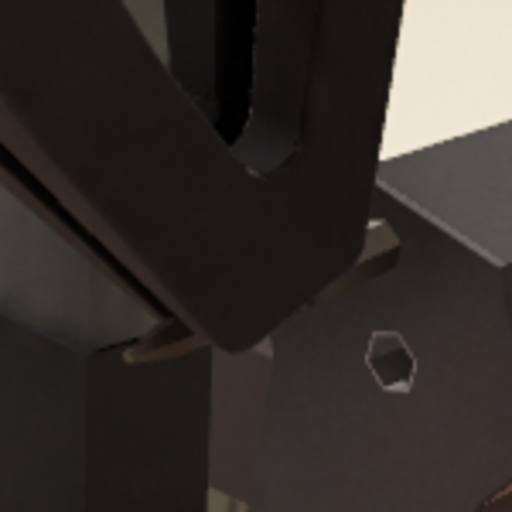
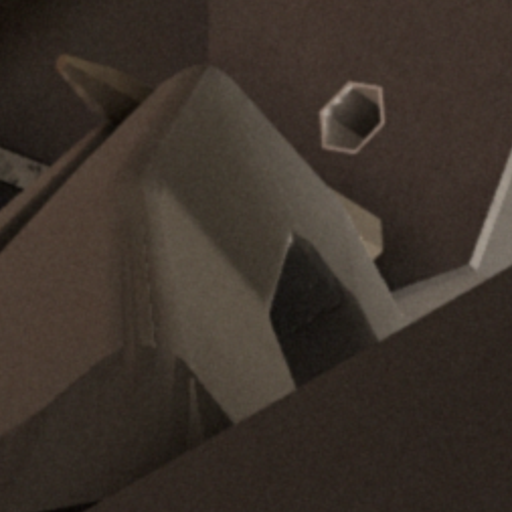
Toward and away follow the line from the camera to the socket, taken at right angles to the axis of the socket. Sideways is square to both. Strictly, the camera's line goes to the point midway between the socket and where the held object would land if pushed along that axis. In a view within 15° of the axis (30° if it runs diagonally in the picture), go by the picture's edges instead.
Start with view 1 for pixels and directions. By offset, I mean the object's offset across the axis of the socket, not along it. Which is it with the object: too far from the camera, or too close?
Too close to the camera, 7 mm.

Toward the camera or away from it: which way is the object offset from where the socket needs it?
Toward

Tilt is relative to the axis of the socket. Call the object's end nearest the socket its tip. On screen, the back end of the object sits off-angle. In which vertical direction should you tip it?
Up

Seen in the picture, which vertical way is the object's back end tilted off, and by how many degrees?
Down, 4°

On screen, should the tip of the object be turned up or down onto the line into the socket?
down

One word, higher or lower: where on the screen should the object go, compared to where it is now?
lower

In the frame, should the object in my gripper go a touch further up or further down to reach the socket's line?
down
